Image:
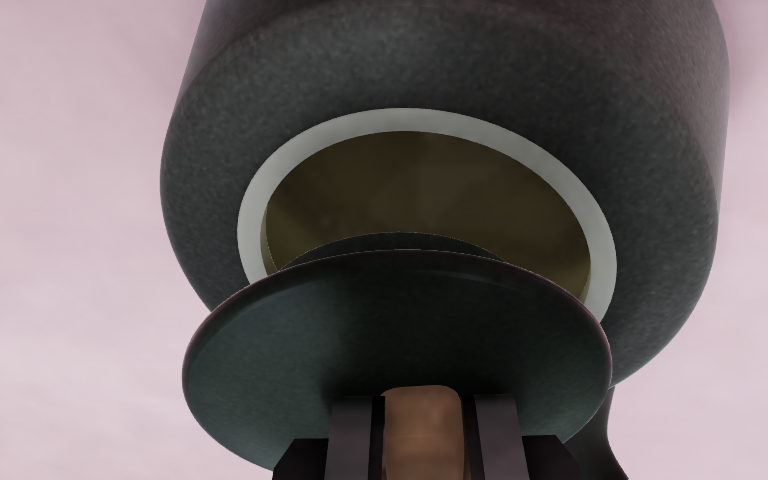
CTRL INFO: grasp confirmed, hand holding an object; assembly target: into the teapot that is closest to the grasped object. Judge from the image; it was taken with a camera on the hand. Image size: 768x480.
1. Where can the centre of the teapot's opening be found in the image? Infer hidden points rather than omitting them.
(421, 269)
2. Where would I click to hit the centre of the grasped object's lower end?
(394, 321)
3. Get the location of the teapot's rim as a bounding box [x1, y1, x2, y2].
[261, 133, 589, 377]
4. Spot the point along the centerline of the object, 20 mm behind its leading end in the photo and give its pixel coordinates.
(399, 442)
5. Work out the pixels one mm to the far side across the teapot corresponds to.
4.7
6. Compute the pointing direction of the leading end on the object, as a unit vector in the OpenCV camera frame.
[-0.02, -0.76, 0.65]
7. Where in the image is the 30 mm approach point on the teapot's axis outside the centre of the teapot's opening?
(389, 429)
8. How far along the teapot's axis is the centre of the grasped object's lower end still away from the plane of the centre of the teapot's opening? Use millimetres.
7.2 mm
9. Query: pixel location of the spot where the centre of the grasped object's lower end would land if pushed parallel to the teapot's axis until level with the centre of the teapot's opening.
(401, 288)
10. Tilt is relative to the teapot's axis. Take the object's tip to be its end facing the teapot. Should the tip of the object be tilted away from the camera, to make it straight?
Yes
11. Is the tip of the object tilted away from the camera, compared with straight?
No
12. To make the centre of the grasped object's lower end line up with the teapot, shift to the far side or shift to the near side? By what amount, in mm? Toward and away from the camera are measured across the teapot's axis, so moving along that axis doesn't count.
near side, 4.9 mm
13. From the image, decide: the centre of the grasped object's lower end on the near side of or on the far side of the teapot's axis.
far side
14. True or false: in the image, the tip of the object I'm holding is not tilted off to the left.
False
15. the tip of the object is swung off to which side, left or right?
left
